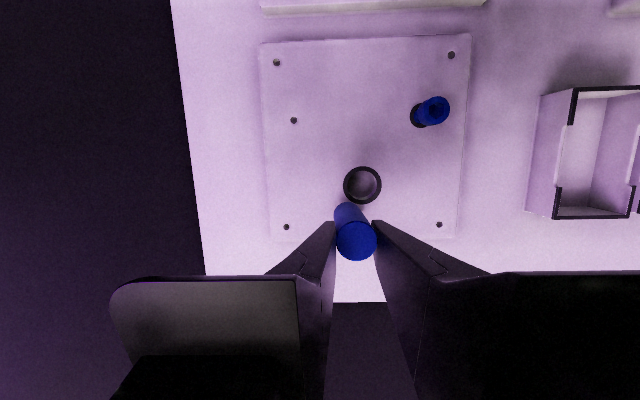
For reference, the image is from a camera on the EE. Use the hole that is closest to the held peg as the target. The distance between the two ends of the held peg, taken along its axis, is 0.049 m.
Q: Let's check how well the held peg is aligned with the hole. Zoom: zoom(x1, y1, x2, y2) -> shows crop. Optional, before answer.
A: zoom(250, 90, 410, 250)
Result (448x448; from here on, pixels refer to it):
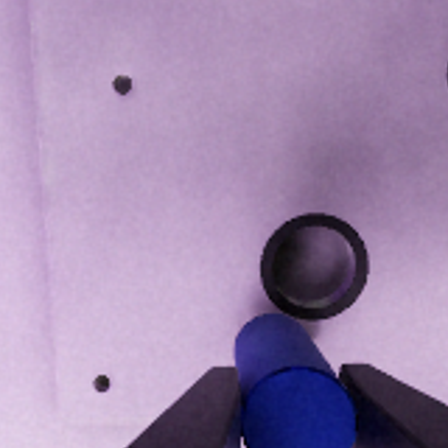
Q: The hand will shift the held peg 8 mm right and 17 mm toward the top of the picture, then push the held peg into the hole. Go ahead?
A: No. Tilt the held peg's back end 4 degrees toward the bottom of the picture, pivoting on its leading end. Then make that move, and slide it straight in.
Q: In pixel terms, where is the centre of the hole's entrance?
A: [314, 267]
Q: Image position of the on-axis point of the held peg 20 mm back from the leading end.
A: [280, 373]
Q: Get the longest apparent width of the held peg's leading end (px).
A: 78
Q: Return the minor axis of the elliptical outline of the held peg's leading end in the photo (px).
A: 76
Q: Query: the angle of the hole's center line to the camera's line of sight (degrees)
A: 11
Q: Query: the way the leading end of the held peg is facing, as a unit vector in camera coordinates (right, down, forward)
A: [0.04, -0.14, 0.99]
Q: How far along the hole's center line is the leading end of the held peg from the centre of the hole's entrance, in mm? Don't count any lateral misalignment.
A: Hard to tell from nearly end-on: probably 0 to 9 mm. A look from the side would settle it.
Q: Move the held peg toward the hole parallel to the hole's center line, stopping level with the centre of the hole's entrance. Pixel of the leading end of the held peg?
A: [271, 347]
